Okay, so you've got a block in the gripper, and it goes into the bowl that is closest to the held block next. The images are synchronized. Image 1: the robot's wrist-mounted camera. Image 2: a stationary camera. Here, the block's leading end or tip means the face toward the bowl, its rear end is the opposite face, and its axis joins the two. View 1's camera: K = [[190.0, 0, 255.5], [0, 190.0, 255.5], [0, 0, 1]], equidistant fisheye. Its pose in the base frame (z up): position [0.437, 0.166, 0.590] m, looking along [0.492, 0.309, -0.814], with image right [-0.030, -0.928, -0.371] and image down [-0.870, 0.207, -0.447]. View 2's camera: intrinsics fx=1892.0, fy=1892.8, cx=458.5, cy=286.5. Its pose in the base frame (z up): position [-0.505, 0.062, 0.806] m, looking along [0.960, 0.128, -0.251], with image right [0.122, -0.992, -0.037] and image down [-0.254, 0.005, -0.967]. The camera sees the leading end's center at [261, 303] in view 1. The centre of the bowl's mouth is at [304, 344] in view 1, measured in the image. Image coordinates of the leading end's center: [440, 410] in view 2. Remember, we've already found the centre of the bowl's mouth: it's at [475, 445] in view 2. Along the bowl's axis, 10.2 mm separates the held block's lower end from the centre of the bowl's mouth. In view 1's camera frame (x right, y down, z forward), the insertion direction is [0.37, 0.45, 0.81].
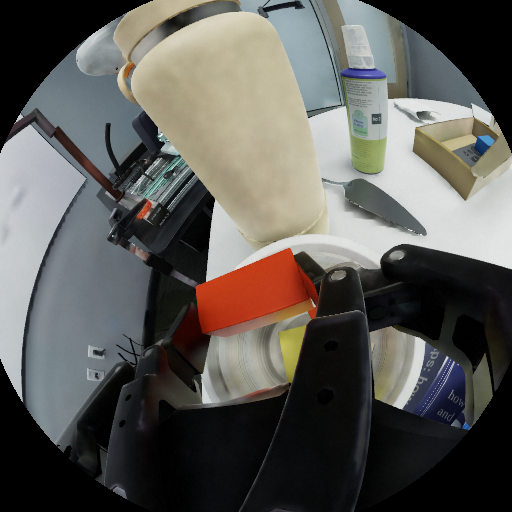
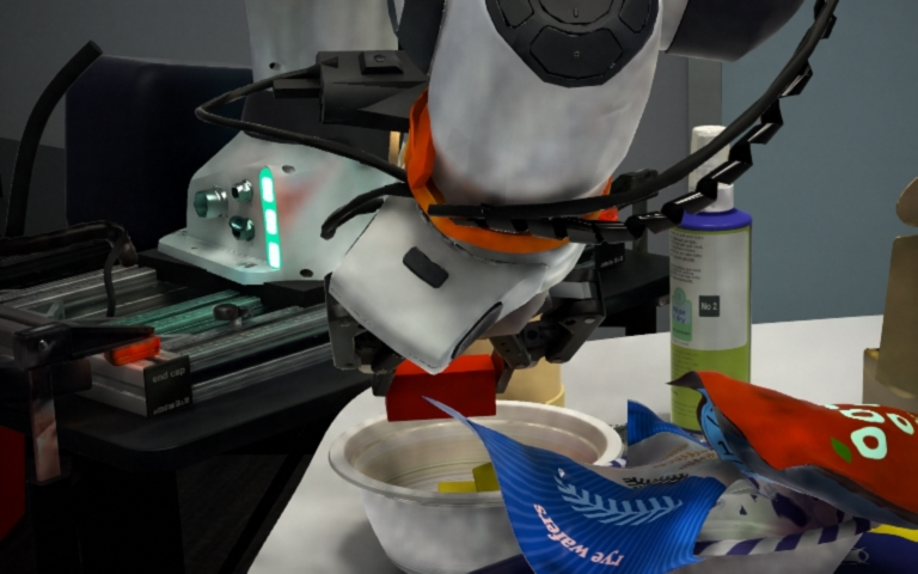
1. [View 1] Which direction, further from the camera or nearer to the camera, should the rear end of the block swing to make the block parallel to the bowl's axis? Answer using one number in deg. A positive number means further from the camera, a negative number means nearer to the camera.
0.6
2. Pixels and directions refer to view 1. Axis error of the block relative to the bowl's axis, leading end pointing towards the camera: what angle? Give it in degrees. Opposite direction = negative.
-0.6
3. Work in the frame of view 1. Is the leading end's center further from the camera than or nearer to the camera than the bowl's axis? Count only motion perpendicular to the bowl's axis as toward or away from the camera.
Further
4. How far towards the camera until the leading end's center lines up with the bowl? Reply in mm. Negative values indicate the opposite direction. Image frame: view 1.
33.4
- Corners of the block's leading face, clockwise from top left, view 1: [218, 297], [298, 266], [314, 308], [225, 337]
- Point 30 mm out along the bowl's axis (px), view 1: [295, 343]
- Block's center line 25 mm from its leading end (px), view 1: [245, 292]
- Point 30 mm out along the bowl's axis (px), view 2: [473, 391]
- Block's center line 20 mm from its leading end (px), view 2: [439, 375]
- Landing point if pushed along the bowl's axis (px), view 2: [440, 428]
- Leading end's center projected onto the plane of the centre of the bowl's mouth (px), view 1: [267, 307]
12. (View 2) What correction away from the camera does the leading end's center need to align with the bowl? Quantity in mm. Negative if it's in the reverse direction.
-30.0
